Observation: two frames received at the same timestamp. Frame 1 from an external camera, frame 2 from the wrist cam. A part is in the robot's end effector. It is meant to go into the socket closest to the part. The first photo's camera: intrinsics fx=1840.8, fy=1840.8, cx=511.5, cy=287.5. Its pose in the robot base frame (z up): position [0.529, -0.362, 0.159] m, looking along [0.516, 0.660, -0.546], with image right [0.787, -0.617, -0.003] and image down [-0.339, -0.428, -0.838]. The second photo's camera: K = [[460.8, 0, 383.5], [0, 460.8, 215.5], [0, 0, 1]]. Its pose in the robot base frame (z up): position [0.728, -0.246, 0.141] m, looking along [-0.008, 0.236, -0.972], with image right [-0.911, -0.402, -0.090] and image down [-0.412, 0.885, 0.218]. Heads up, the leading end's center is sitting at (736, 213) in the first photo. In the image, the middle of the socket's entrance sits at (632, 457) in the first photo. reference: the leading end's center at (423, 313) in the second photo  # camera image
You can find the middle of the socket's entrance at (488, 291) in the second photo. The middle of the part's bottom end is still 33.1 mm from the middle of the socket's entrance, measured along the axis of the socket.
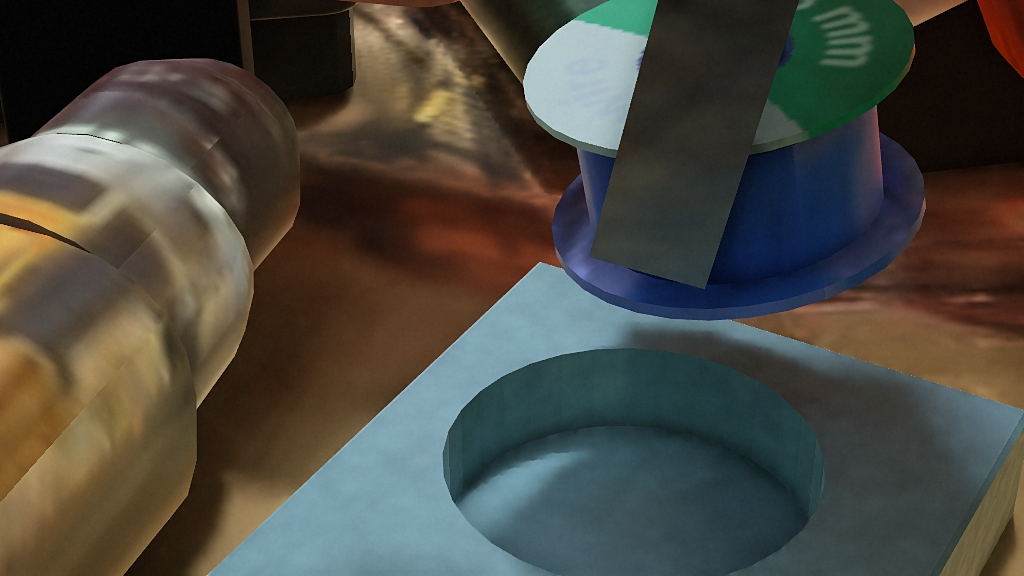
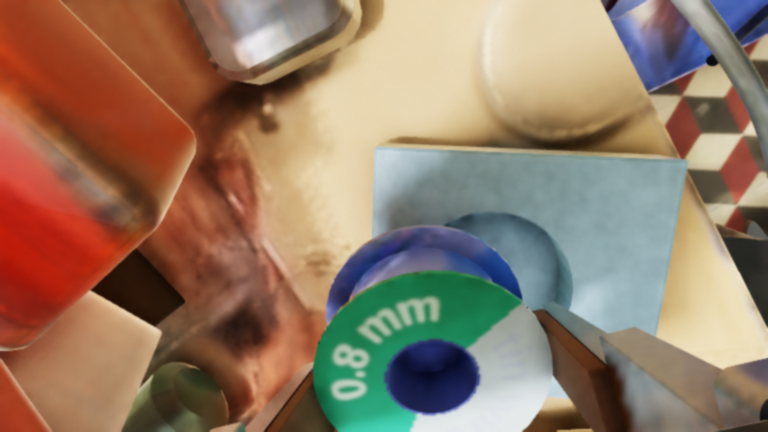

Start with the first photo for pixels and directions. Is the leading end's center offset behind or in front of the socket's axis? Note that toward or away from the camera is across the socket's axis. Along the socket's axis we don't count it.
behind
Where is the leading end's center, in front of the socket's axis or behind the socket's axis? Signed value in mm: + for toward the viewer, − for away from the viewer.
-19
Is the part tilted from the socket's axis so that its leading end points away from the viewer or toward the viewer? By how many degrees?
1 degree away
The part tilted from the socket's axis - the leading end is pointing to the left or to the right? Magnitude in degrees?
10 degrees right
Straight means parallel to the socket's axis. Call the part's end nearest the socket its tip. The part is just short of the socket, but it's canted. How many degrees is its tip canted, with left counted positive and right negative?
-10°
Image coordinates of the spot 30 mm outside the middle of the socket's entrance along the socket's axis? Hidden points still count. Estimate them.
(639, 294)
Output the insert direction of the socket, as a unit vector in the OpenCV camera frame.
[0.00, 0.84, 0.55]
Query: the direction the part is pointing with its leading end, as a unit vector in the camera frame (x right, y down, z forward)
[0.18, 0.82, 0.54]
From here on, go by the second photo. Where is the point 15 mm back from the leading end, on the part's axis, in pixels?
(428, 346)
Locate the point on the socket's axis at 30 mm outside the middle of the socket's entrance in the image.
(501, 329)
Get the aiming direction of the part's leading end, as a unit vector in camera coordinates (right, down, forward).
[0.00, -0.37, 0.93]
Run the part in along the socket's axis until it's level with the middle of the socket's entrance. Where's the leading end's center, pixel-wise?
(424, 275)
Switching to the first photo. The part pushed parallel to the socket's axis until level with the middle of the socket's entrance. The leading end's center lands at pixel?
(723, 388)
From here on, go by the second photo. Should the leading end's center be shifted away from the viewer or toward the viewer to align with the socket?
away
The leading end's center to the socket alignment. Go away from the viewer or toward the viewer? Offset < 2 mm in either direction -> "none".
away
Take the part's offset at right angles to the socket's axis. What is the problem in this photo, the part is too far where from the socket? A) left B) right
A
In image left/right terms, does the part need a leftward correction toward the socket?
No
